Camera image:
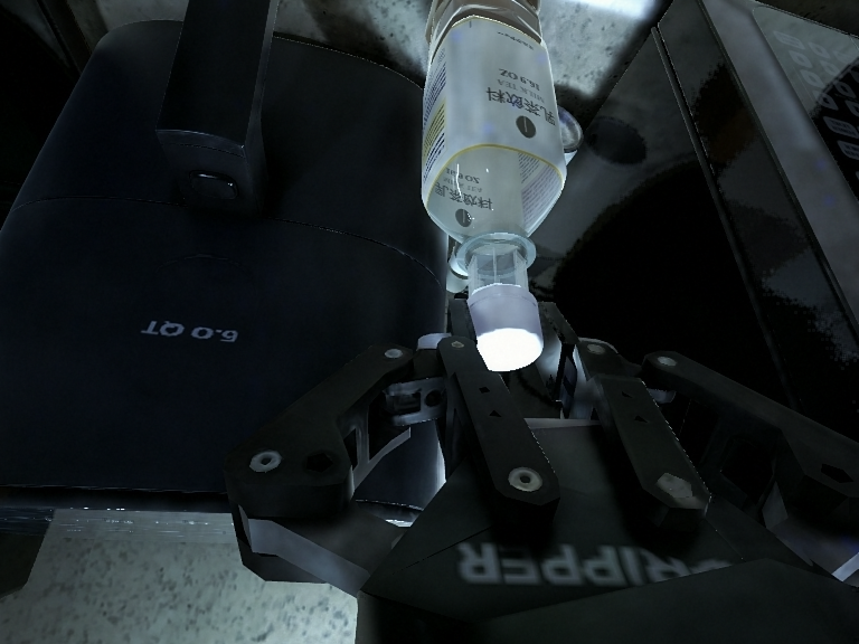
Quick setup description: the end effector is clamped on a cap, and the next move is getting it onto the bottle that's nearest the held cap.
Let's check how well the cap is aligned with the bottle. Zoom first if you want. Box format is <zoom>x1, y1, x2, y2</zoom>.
<zoom>440, 250, 560, 370</zoom>
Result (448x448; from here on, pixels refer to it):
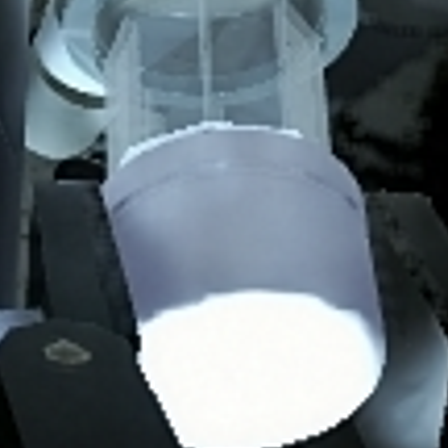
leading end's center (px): (222, 223)
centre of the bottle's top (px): (218, 180)
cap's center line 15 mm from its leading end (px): (236, 338)
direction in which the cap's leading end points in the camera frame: [0.01, -0.78, 0.63]
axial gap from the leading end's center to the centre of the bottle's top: 5.4 mm
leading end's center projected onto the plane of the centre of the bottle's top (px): (220, 178)
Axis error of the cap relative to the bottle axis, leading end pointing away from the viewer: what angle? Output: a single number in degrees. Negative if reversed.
11.7
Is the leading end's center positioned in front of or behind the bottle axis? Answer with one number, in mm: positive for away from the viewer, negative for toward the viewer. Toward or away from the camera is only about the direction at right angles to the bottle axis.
-0.4
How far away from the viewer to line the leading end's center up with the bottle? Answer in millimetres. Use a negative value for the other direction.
0.4
